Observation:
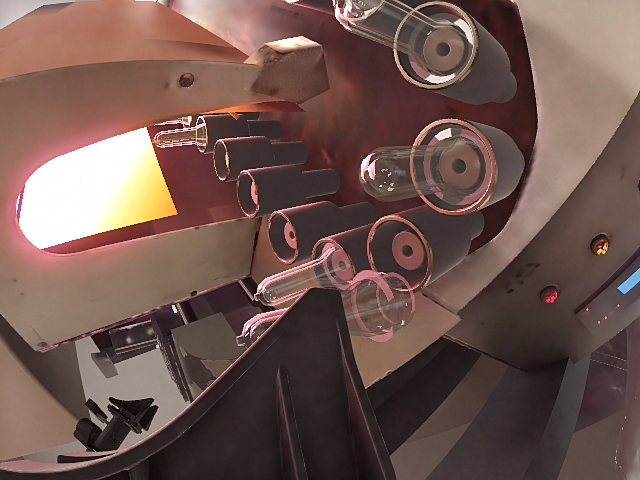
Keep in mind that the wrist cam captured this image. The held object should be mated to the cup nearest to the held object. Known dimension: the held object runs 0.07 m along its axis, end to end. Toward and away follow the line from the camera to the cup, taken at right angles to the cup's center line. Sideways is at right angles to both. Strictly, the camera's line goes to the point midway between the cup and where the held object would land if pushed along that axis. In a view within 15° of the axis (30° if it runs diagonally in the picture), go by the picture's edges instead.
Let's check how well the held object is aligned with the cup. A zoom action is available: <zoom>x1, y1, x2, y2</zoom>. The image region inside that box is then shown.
<zoom>170, 150, 490, 470</zoom>
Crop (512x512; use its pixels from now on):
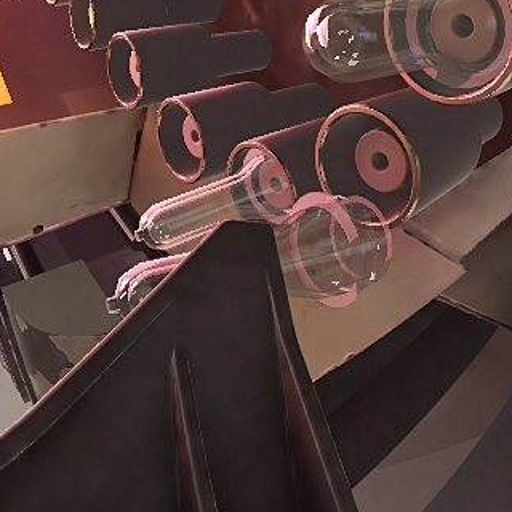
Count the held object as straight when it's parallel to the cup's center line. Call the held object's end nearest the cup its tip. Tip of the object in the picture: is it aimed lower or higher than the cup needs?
lower
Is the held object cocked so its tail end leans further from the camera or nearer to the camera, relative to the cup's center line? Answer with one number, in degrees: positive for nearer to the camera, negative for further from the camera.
-4
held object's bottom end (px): (359, 240)
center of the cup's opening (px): (362, 170)
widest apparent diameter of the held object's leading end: 90 px
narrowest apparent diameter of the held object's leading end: 59 px
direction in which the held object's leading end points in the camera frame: [0.87, -0.11, 0.49]
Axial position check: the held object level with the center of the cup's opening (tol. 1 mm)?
no
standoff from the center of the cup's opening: 12.7 mm
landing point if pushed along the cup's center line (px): (385, 224)
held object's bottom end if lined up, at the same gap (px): (335, 182)
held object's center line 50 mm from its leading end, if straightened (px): (215, 322)
